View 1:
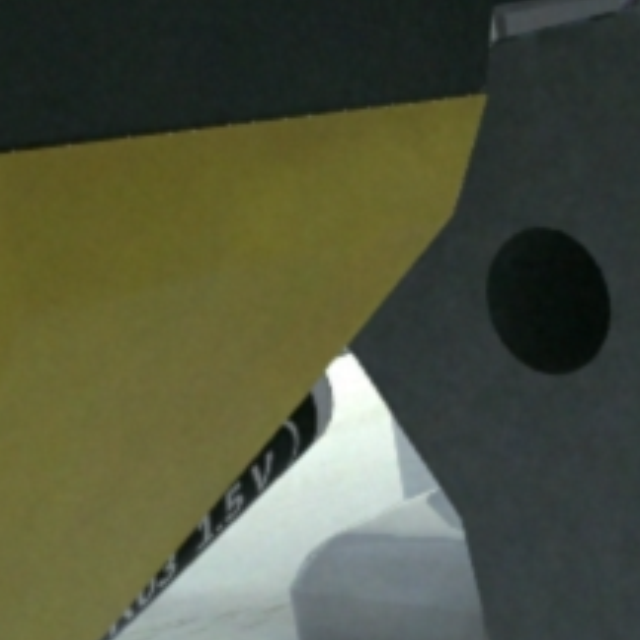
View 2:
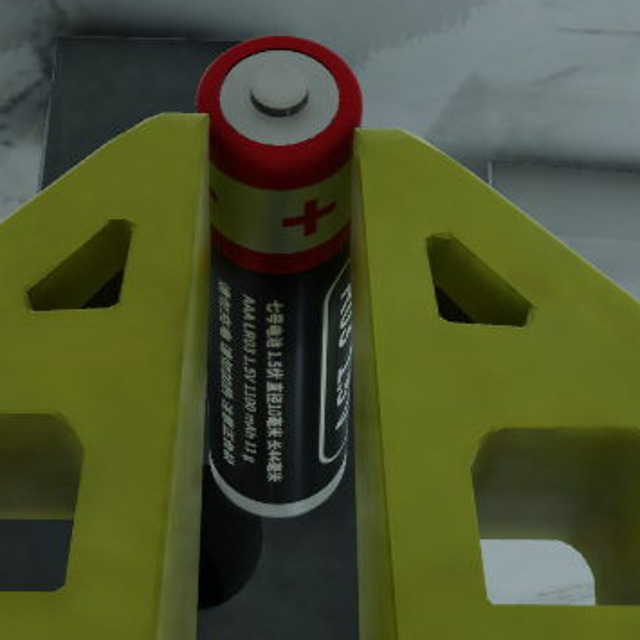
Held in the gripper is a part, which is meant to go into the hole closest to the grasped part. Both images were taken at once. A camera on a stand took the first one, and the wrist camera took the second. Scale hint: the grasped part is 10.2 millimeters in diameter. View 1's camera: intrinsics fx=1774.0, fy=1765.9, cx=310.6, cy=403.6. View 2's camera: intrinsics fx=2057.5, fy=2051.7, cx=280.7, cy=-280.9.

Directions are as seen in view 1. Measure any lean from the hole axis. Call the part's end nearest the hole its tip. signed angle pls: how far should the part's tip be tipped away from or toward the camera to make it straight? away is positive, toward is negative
-5°
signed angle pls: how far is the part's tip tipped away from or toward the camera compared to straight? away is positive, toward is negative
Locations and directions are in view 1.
+5°
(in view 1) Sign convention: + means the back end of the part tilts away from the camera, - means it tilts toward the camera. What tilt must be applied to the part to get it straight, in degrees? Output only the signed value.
+5
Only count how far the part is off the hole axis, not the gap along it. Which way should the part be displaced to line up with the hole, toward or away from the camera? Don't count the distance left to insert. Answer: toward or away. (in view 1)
toward
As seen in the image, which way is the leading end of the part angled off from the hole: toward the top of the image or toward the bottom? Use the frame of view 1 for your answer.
top
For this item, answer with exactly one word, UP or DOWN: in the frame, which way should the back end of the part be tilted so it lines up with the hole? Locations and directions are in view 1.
UP
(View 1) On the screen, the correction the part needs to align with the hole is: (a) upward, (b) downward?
(b) downward
